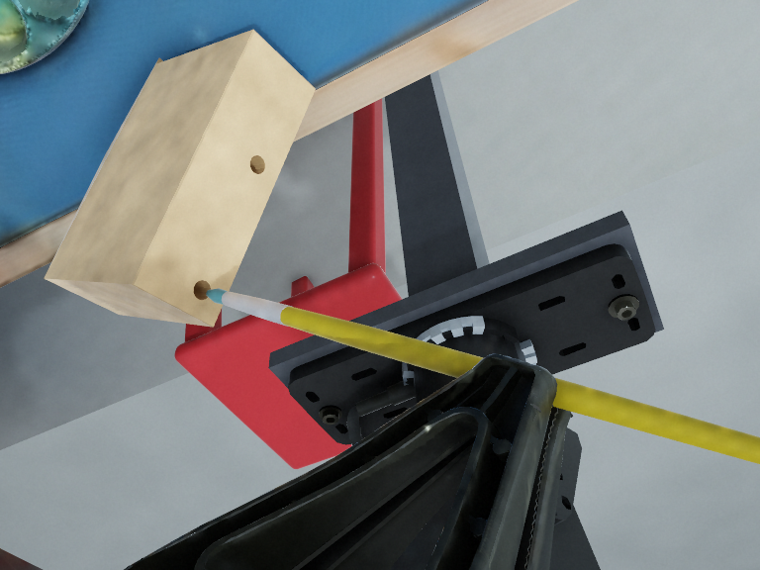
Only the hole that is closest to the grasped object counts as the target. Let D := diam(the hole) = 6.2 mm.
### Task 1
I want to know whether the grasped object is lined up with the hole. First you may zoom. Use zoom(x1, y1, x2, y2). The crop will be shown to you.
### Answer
zoom(170, 250, 270, 350)
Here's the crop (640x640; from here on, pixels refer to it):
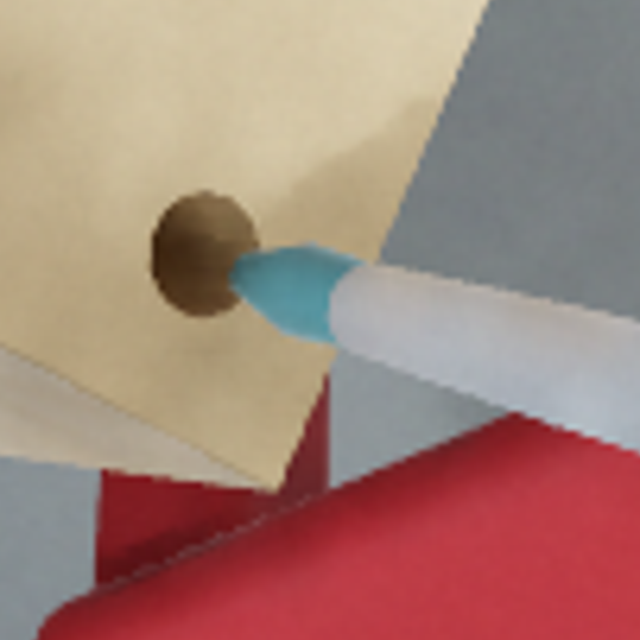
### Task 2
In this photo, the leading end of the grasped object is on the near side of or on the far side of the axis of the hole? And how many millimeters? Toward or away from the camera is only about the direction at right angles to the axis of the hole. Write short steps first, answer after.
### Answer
Leading end at (246, 274), hole at (204, 254)
Gap along the axis ≈ 1.6 mm
Pushed straight in, it lands at (228, 272)
Its miss has a component of 24.6 px to the far side
Scale that way ≈ 17.78 px/mm
Offset = 24.6 / 17.78 = 1.4 mm
So: far side, 1.4 mm
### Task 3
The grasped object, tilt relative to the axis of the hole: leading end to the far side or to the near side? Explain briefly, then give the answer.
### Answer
If it were straight, the grasped object would be seen about 34° from end-on
It's seen about 29° from end-on
Its rear end leans 34 - 29 = 5° to the near side, so its leading end points to the far side
So: far side
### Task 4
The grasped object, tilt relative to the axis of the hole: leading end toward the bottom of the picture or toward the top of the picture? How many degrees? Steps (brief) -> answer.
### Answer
Leading end at (246, 274)
20 mm back along its center line: (458, 334)
If it were straight, that would be at (497, 292)
The difference has a component of 44.3 px toward the bottom of the picture
At about 22.12 px/mm, that's 44.3 / 22.12 = 2.0 mm
Its rear end leans asin(2.0 / 20) = 6° that way, so its leading end points toward the top of the picture
So: up, 6°
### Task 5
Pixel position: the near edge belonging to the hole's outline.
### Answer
(148, 250)
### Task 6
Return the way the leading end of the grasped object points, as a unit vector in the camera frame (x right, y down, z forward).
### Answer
[-0.66, -0.13, 0.74]
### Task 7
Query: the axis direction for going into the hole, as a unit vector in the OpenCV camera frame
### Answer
[-0.74, -0.03, 0.67]
